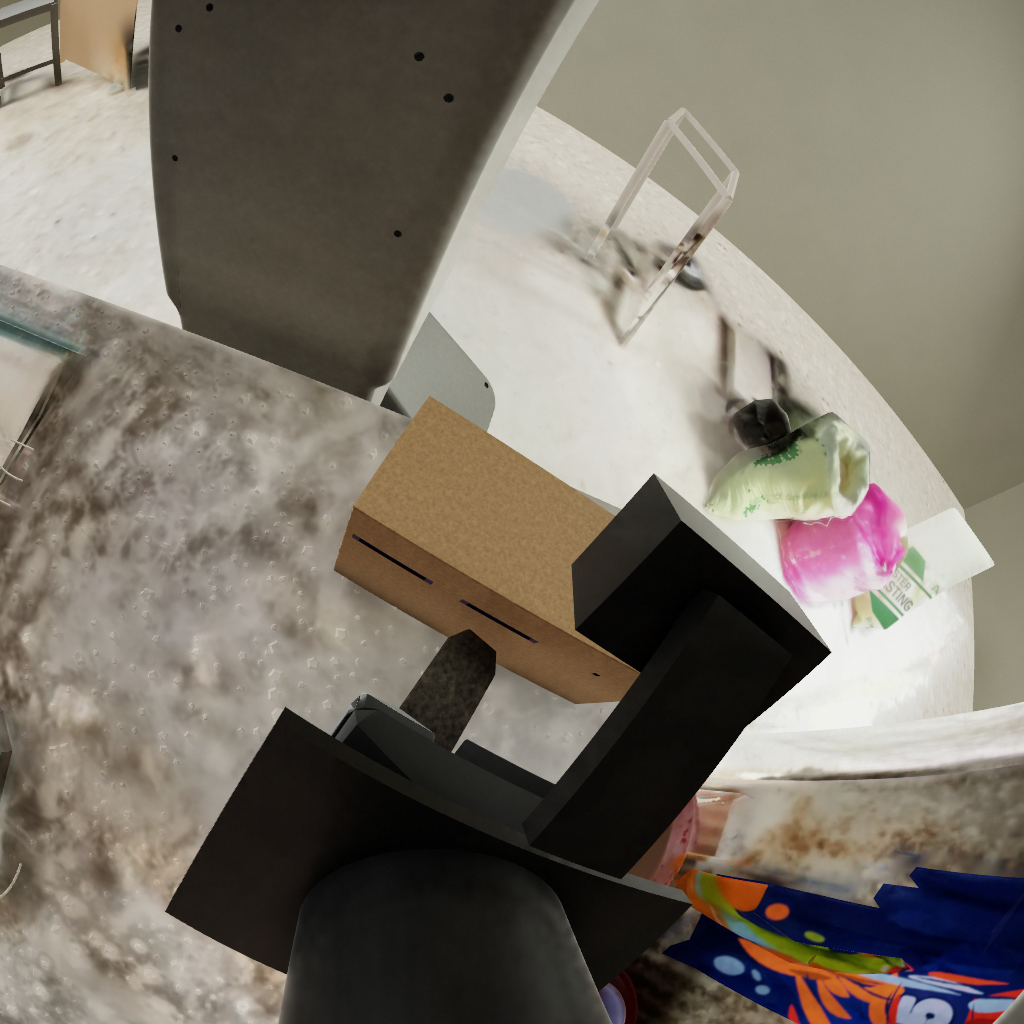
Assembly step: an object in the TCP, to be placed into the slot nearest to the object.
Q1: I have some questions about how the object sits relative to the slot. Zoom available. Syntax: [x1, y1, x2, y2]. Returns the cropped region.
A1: [320, 560, 560, 800]
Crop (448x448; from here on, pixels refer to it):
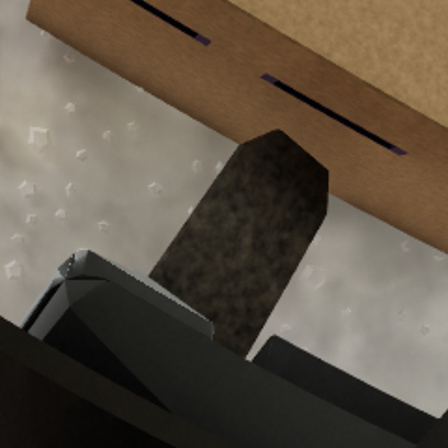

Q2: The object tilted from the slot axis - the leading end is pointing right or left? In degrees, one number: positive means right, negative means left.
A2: +6

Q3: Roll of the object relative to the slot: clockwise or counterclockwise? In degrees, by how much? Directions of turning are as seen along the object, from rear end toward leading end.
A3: Clockwise, 19 degrees

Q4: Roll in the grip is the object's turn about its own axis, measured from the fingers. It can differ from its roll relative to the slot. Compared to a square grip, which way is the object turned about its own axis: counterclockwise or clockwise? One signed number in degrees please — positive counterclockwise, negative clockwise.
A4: -17

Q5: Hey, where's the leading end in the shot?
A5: [303, 150]

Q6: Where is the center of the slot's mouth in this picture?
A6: [335, 116]

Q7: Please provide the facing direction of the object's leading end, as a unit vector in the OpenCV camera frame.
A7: [0.48, -0.73, 0.48]

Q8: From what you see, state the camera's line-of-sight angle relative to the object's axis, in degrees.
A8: 75 degrees

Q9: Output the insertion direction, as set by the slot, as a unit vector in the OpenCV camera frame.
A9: [0.38, -0.78, 0.50]

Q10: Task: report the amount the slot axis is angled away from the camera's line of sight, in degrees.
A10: 72 degrees

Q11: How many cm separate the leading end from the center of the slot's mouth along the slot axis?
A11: 1.04 cm

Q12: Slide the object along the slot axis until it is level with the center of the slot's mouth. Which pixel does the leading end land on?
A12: [322, 109]
